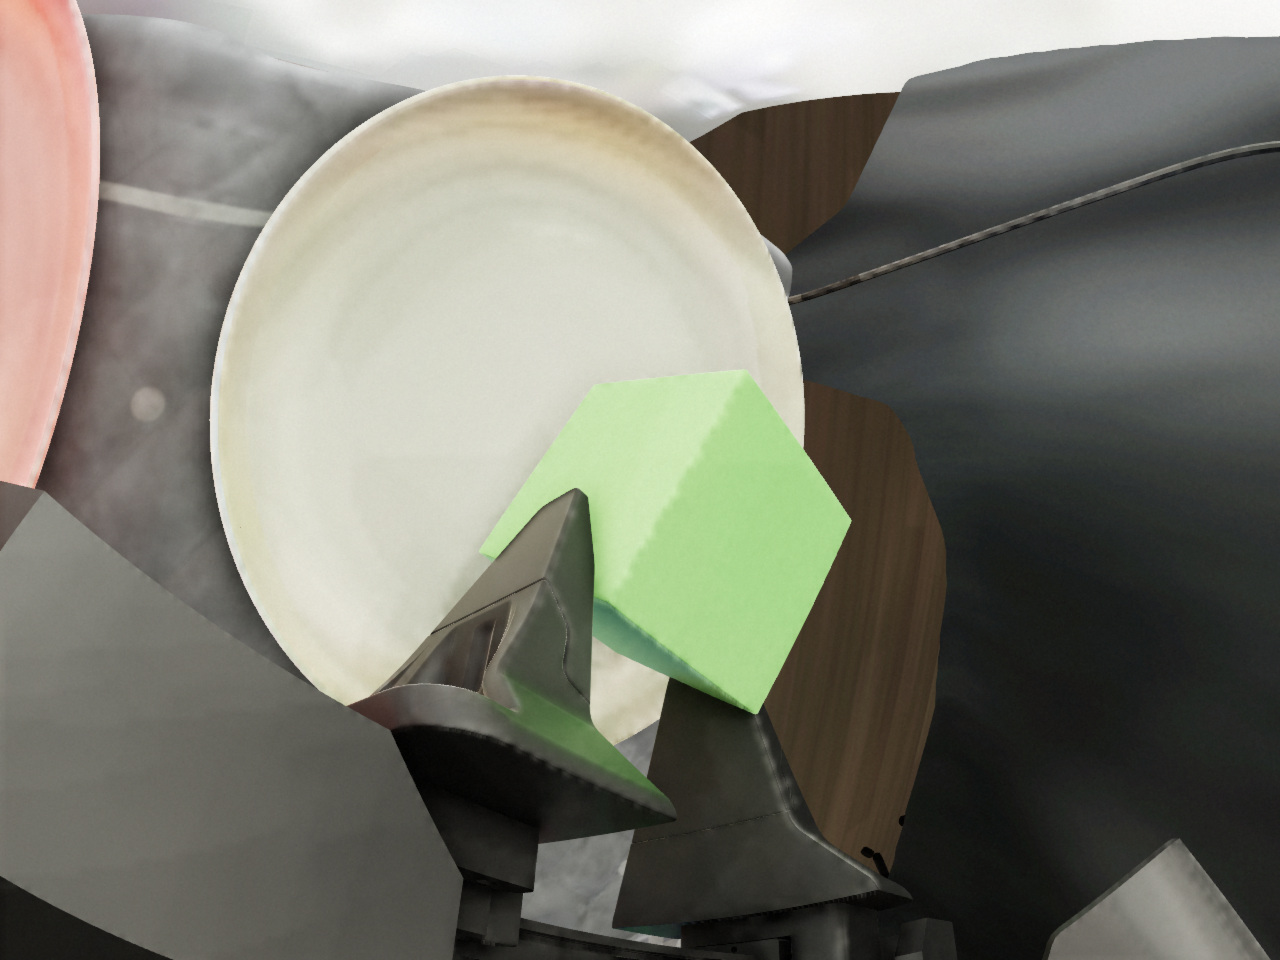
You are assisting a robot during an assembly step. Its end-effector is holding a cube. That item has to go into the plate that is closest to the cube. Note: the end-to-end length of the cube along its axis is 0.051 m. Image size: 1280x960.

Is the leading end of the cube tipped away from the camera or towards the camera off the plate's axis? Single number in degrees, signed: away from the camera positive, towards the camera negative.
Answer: 3
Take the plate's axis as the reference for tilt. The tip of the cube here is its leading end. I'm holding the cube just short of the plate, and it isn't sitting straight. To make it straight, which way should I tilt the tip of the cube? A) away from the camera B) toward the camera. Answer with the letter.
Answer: B
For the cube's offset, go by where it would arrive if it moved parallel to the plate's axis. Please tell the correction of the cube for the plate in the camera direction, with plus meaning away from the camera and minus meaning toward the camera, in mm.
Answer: +5 mm
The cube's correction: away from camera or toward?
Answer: Away from the camera.
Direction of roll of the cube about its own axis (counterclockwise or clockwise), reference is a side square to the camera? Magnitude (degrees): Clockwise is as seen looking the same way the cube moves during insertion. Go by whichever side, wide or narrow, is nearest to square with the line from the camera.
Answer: 26° clockwise
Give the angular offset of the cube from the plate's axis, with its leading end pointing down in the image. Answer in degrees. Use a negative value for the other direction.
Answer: 1
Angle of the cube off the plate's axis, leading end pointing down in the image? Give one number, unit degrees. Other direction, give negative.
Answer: 1
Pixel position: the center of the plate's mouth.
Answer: [598, 422]
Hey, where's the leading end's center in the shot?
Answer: [603, 523]
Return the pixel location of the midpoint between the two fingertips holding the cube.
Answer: [633, 565]
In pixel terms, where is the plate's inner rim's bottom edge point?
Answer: [562, 758]
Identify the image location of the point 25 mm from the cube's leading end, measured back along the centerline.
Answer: [670, 536]
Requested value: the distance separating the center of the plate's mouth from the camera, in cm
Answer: 17.2 cm
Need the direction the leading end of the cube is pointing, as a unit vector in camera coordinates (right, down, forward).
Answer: [-0.63, -0.06, 0.78]
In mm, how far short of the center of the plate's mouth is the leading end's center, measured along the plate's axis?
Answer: 13 mm
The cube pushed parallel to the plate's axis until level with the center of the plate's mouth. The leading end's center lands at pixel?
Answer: [573, 516]
